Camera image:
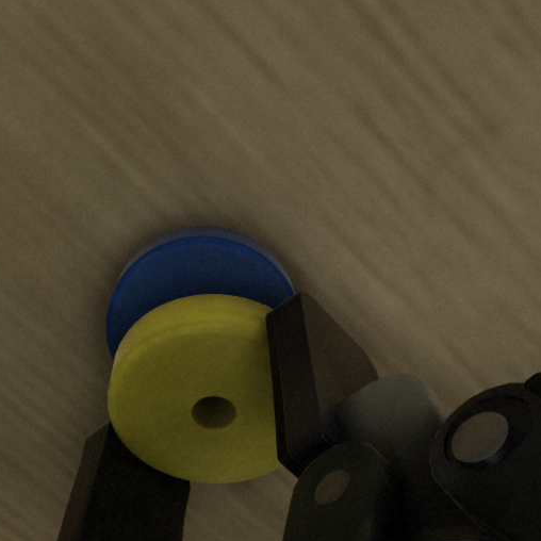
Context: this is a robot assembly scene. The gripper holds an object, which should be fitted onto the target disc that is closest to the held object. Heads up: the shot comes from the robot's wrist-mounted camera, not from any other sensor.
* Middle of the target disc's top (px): (202, 333)
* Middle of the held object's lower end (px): (213, 374)
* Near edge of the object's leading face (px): (219, 291)
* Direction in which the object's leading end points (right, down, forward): [0.06, -0.58, 0.82]
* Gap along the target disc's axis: 6.7 mm
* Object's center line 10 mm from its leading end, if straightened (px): (213, 399)
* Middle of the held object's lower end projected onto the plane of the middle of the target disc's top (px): (214, 360)
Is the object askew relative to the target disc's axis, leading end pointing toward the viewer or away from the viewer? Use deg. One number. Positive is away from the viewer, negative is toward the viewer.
-15
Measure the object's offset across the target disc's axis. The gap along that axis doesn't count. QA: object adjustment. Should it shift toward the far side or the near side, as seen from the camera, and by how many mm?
Near side, 5.3 mm
